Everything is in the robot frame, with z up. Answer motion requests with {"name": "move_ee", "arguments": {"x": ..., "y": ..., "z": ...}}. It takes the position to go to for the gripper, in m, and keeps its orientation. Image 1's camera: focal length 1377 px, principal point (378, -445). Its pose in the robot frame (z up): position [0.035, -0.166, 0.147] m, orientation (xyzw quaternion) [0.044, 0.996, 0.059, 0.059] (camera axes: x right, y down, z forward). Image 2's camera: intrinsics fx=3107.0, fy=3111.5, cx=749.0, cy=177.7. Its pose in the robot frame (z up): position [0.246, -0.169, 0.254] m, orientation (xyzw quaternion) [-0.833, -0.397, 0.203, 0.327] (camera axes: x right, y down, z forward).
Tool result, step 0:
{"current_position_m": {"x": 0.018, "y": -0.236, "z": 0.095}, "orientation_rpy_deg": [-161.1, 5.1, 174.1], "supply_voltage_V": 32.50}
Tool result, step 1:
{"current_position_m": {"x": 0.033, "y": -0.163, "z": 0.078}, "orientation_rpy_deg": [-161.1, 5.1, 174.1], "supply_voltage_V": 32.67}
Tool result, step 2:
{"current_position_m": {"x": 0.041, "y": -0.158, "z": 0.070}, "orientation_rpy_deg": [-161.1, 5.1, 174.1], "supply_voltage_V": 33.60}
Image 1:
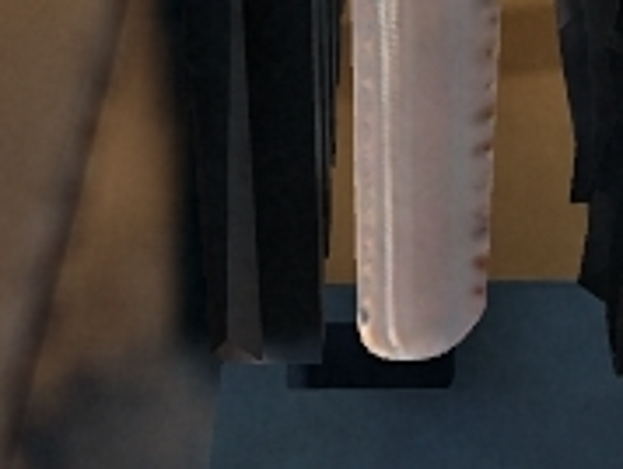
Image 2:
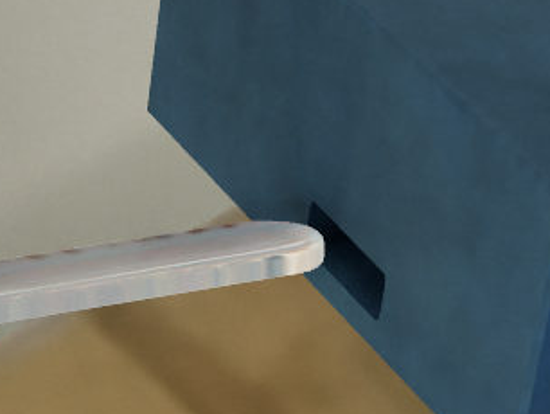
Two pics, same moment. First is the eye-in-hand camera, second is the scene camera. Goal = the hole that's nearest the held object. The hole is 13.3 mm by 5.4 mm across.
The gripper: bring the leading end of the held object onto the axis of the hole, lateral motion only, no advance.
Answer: {"name": "move_ee", "arguments": {"x": 0.045, "y": -0.158, "z": 0.070}}
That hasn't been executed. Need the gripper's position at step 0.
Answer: {"x": 0.018, "y": -0.236, "z": 0.095}
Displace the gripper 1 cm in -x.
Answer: {"name": "move_ee", "arguments": {"x": 0.031, "y": -0.158, "z": 0.070}}
